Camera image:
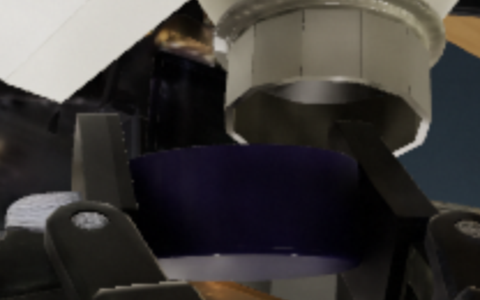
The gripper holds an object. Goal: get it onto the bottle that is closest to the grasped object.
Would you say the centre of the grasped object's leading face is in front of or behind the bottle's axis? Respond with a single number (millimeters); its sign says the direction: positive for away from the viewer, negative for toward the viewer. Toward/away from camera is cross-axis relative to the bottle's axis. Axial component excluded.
-5
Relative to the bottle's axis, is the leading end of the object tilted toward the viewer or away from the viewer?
toward
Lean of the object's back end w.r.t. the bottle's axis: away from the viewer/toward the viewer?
away
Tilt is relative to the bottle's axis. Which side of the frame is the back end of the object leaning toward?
Right
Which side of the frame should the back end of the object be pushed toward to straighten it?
Left
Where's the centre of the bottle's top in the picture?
(324, 125)
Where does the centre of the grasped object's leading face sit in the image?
(231, 169)
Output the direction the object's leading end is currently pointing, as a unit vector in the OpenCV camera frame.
[0.02, -0.96, 0.29]
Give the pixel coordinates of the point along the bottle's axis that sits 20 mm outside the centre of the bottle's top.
(321, 232)
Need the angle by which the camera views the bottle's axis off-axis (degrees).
63°
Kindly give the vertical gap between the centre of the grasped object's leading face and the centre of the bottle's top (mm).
11 mm
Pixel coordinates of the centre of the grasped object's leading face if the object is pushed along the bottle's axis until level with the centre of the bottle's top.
(236, 109)
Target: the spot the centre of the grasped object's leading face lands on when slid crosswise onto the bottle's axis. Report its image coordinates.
(322, 185)
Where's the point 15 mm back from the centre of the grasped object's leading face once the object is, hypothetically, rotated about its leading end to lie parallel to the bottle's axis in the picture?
(225, 253)
